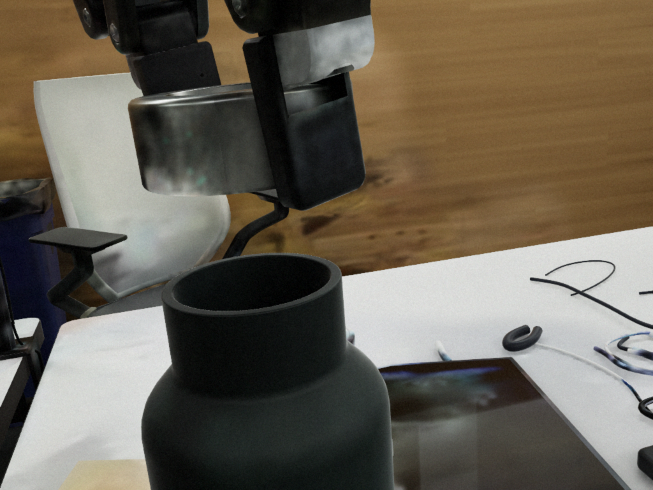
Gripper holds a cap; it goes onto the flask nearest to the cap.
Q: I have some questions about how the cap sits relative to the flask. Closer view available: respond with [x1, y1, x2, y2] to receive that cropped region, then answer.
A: [100, 10, 430, 340]
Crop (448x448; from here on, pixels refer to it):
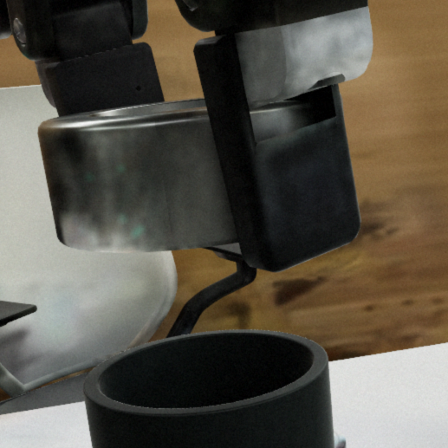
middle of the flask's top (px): (206, 365)
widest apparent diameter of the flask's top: 248 px
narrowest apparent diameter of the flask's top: 81 px
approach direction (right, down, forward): [0.08, 0.95, 0.29]
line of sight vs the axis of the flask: 71°
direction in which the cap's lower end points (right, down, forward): [0.10, 0.95, 0.29]
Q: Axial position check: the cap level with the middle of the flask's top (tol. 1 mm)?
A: no
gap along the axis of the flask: 29 mm
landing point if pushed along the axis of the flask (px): (222, 357)
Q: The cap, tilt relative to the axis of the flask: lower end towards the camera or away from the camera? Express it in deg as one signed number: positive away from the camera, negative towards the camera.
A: 0
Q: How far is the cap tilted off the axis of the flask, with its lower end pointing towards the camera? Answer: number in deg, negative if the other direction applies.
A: 0
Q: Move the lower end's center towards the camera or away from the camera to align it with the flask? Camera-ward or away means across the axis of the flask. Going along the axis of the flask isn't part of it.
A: towards
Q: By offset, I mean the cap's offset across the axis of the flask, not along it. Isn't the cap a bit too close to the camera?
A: No
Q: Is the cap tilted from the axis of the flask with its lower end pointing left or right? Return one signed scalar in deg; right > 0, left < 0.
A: 2
